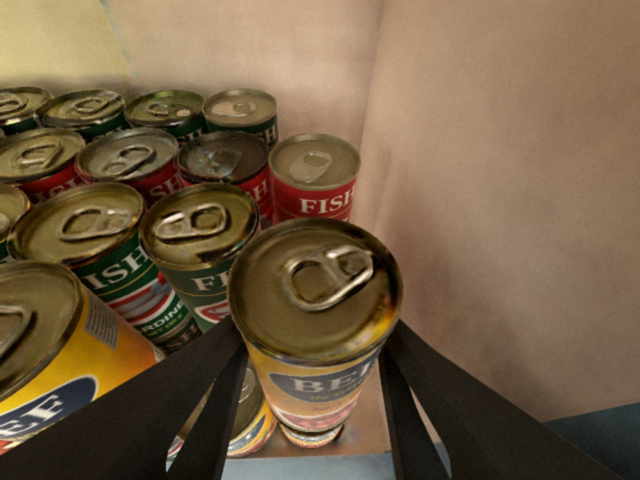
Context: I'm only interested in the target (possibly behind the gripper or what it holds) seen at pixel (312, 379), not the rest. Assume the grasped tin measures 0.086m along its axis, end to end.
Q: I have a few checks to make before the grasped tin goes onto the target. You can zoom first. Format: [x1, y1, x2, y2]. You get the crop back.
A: [170, 170, 470, 470]
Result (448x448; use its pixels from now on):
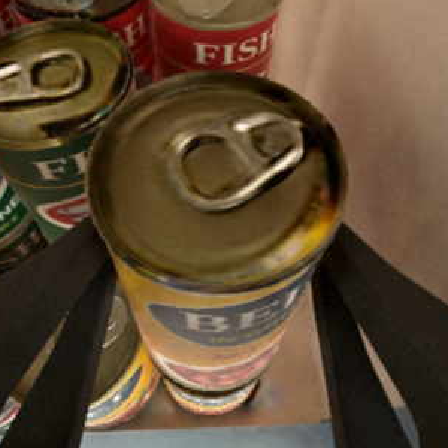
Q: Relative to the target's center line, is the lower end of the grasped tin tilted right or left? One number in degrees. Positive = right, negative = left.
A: 0
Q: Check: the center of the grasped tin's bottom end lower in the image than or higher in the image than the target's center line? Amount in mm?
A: 0 mm
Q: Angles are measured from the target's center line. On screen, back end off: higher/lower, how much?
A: Higher, 3°
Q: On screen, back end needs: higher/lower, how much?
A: Lower, 3°
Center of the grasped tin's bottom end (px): [213, 302]
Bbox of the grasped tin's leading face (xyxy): [137, 232, 288, 390]
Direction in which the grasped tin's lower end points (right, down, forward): [-0.03, 0.68, 0.73]
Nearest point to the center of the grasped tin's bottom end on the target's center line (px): [212, 302]
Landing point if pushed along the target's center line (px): [212, 313]
